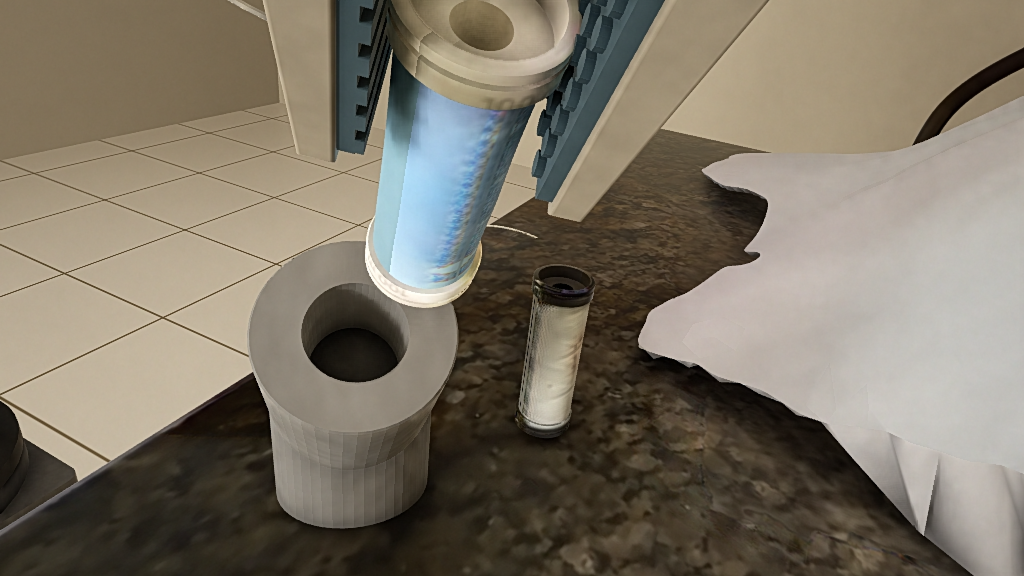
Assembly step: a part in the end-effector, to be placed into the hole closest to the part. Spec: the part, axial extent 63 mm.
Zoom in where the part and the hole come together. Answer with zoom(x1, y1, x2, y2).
zoom(100, 0, 630, 530)
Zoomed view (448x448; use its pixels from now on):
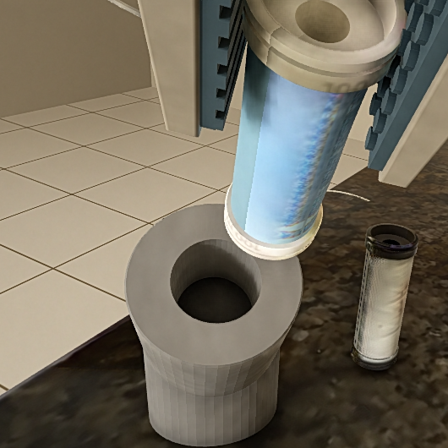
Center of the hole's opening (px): x=217, y=279
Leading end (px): x=272, y=217
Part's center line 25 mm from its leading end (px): x=288, y=155
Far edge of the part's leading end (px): x=277, y=178
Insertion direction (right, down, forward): [-0.23, 0.40, 0.89]
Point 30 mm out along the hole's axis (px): x=220, y=231
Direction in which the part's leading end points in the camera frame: [-0.23, 0.40, 0.88]
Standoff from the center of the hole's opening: 0.0308 m
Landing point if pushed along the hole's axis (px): x=259, y=268
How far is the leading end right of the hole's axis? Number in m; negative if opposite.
0.0102
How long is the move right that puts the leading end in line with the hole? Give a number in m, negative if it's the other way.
-0.0102
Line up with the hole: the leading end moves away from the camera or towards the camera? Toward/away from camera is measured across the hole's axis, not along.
Towards
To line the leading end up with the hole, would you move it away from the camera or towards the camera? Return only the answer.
Towards
